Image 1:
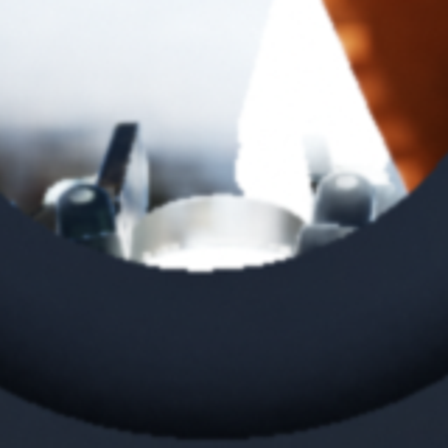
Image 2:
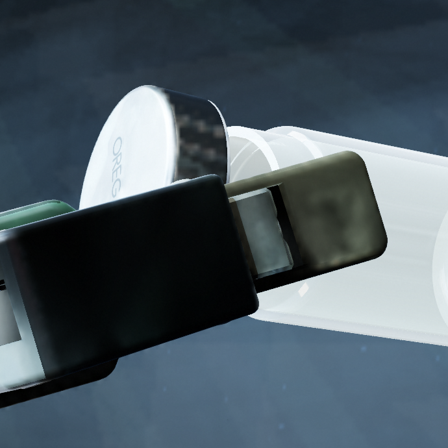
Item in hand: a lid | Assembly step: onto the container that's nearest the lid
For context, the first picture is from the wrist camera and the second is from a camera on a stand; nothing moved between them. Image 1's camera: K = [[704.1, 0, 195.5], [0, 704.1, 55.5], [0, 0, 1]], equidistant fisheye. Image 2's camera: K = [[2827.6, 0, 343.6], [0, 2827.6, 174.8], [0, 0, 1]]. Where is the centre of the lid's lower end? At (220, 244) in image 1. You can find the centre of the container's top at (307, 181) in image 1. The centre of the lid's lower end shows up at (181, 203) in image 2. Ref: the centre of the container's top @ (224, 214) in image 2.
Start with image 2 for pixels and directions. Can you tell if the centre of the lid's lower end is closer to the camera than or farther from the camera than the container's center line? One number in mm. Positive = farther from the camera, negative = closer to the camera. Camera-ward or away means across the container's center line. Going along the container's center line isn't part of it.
-17

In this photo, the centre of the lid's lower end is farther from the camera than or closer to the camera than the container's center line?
Closer

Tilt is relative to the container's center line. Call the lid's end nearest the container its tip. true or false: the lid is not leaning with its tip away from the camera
true

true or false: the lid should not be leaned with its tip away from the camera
false

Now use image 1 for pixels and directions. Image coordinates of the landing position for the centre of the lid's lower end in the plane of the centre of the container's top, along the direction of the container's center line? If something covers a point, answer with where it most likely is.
(243, 165)

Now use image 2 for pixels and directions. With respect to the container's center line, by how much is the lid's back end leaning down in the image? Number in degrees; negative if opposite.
-3

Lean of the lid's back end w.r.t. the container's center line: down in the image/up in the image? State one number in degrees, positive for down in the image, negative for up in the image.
-3

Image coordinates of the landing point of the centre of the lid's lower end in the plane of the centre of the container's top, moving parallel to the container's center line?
(276, 219)

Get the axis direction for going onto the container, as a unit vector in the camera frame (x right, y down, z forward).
[0.74, 0.13, 0.66]

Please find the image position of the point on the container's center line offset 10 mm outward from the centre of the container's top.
(188, 208)

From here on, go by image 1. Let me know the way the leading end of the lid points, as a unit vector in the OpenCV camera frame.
[0.01, -0.71, 0.70]

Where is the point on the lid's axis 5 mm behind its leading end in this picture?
(220, 262)

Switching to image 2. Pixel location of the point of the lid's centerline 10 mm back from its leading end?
(137, 193)

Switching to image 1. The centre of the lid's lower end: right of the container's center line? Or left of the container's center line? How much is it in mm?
17 mm left
